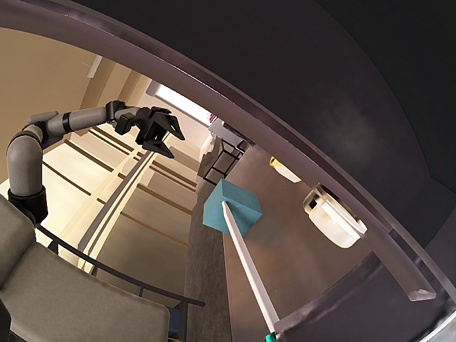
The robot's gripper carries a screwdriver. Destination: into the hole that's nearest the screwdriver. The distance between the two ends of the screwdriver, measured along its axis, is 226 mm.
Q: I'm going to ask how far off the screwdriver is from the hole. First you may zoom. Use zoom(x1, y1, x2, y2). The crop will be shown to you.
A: zoom(170, 160, 270, 260)
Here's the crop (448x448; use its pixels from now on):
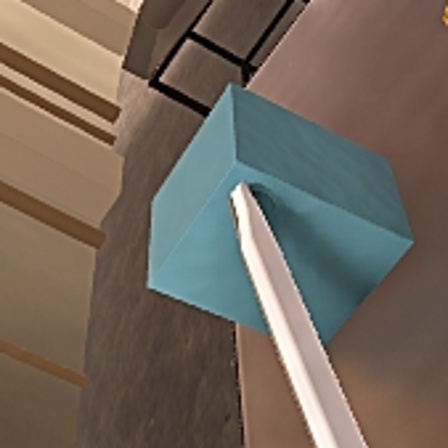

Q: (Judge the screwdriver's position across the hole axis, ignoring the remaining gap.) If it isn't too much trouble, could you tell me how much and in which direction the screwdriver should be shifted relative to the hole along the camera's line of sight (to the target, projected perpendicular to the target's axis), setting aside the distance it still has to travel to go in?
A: 9 mm away from the camera

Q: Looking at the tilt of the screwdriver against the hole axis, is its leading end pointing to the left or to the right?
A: left

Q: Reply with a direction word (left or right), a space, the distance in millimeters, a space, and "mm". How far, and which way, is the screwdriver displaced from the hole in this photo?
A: left 4 mm

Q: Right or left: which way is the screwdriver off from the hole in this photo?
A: It's off to the left.
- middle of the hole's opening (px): (253, 208)
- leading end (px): (236, 190)
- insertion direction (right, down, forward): [-0.06, -0.45, 0.89]
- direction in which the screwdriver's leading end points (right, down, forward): [-0.23, -0.43, 0.88]
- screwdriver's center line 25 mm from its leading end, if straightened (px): (241, 262)
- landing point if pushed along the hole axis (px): (235, 178)
